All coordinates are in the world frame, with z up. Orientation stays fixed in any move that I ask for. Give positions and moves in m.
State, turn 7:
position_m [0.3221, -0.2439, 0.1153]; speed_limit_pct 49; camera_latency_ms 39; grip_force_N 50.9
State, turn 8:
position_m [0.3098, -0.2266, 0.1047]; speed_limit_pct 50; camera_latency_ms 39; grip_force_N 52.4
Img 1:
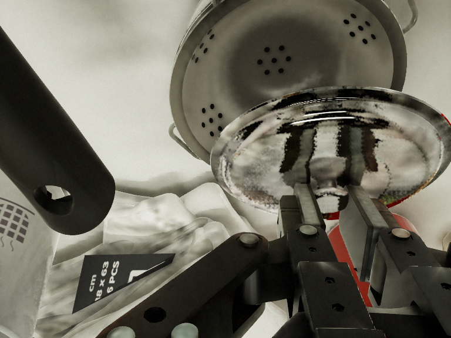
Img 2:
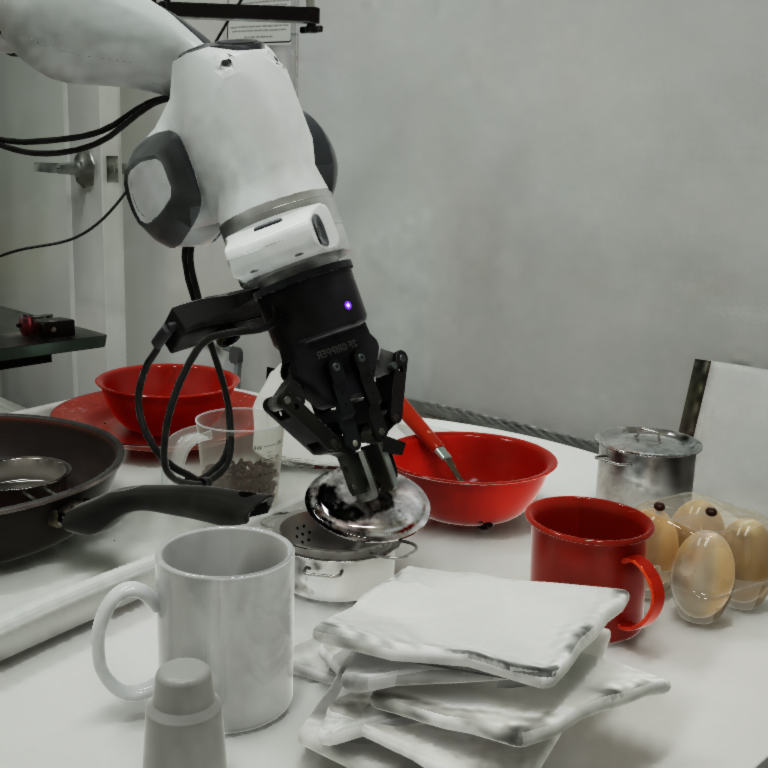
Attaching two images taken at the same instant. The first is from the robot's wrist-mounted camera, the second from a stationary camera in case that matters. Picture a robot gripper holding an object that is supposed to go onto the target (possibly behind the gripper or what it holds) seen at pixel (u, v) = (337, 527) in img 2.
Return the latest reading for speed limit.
50%
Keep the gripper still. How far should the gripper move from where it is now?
[0.0000, 0.0000, 0.0000]
